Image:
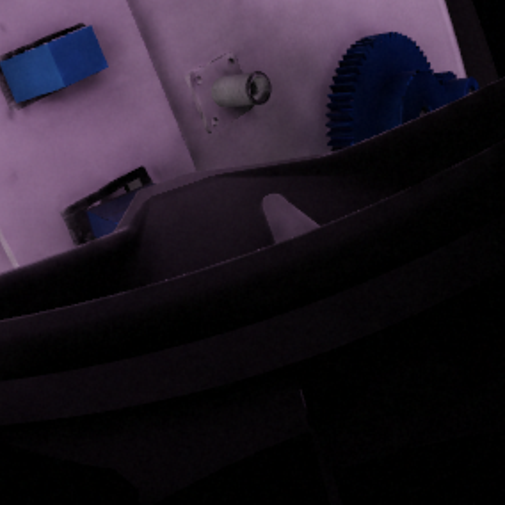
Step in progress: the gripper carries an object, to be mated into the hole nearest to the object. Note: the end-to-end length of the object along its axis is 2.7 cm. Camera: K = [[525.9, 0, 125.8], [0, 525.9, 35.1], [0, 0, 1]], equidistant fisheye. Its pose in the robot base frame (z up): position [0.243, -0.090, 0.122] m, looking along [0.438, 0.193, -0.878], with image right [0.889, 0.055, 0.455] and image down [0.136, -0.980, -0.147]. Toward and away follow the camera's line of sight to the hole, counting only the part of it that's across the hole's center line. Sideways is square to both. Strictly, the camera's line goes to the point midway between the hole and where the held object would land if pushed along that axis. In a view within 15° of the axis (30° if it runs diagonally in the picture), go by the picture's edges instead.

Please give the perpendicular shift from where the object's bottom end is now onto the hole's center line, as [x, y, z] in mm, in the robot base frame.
[-0.3, -0.5, 0.0]

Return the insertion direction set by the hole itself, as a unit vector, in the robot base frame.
[0.00, 0.00, -1.00]

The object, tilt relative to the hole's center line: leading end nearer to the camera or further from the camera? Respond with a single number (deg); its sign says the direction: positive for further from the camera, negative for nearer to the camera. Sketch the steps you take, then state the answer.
Leading end at [123, 214]
10 mm back along its center line: [147, 222]
If it were straight, that would be at [145, 221]
The difference has a component of 1.7 px further from the camera
At about 4.18 px/mm, that's 1.7 / 4.18 = 0.4 mm
Its tail end leans asin(0.4 / 10) = 2° that way, so its leading end points nearer to the camera
So: -2

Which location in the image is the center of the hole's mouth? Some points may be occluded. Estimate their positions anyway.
[116, 214]

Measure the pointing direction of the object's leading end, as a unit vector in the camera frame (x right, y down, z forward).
[-0.49, 0.14, 0.86]

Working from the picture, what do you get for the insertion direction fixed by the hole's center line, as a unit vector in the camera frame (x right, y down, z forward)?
[-0.46, 0.15, 0.88]

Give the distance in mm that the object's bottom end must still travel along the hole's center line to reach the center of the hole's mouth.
3.0 mm

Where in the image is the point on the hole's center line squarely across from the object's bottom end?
[122, 216]

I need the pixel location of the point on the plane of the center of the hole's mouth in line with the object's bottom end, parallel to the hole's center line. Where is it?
[117, 212]

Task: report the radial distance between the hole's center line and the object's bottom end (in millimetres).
0.6
